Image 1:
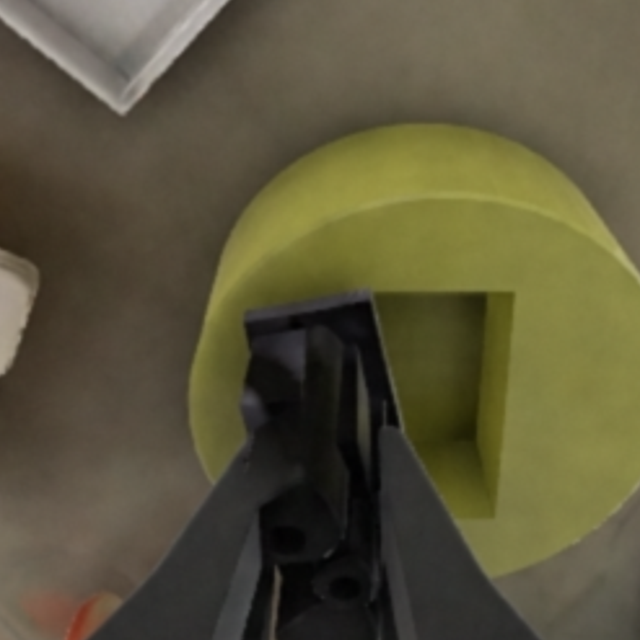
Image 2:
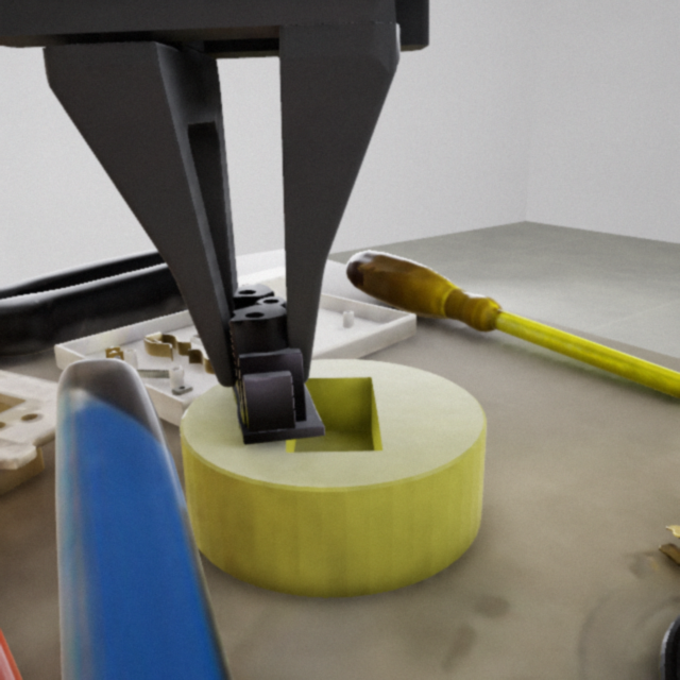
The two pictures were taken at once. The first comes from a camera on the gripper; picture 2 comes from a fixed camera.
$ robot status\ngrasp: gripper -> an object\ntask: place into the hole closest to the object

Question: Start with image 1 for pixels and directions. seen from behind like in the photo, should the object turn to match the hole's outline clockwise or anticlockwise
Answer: clockwise

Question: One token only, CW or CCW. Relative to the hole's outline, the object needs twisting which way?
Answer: CW

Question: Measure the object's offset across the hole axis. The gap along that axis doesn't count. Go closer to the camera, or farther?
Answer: Farther.

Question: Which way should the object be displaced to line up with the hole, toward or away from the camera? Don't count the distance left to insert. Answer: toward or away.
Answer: away

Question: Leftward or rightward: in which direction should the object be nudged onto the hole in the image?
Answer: Rightward

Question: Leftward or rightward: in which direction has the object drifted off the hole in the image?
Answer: Leftward

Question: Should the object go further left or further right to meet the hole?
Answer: right

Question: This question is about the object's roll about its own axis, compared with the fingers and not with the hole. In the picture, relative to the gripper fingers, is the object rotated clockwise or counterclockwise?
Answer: It's rotated counterclockwise.

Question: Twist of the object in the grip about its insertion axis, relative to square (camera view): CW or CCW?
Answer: CCW
